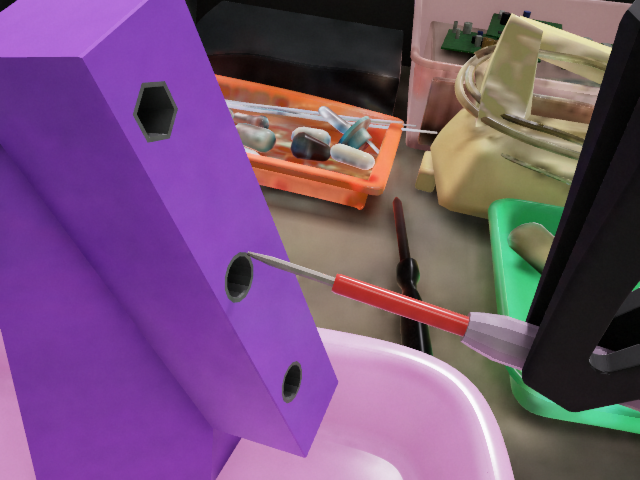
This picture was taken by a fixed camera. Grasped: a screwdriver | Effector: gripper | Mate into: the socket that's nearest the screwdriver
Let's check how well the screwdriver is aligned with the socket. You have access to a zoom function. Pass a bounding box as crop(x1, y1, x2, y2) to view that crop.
crop(210, 210, 370, 370)
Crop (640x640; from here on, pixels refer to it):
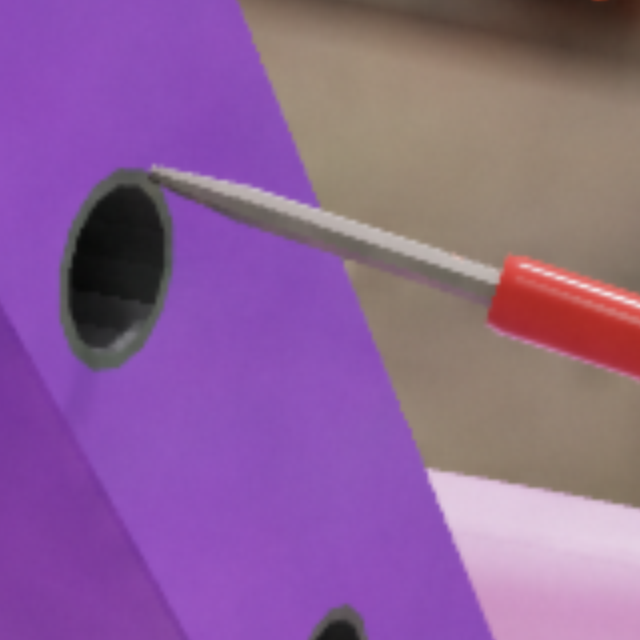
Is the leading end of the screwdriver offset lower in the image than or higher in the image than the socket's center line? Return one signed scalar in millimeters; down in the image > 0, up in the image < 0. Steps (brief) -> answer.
Leading end at (150,172), socket at (118,269)
Gap along the axis ≈ 1.1 mm
Pushed straight in, it lands at (135,170)
Its miss has a component of 100.5 px up in the image
Scale that way ≈ 16.65 px/mm
Offset = 100.5 / 16.65 = 6.0 mm
Final answer: -6.0
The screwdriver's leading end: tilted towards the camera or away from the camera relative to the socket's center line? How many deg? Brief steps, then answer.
If it were straight, the screwdriver would be seen about 58° from end-on
It's seen about 78° from end-on
Its tail end leans 78 - 58 = 20° away from the camera, so its leading end points towards the camera
Final answer: 20° towards
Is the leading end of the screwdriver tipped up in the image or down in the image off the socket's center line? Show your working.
Leading end at (150,172)
20 mm back along its center line: (465,279)
If it were straight, that would be at (448,220)
The difference has a component of 53.5 px down in the image
At about 17.31 px/mm, that's 53.5 / 17.31 = 3.1 mm
Its tail end leans asin(3.1 / 20) = 9° that way, so its leading end points up in the image
Final answer: Up
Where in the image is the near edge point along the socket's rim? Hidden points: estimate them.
(70,262)
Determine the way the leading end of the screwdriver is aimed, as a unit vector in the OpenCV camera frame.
[-0.94, -0.31, 0.10]
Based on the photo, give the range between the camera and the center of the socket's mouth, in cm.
14.7 cm
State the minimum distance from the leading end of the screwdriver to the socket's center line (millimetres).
6.0
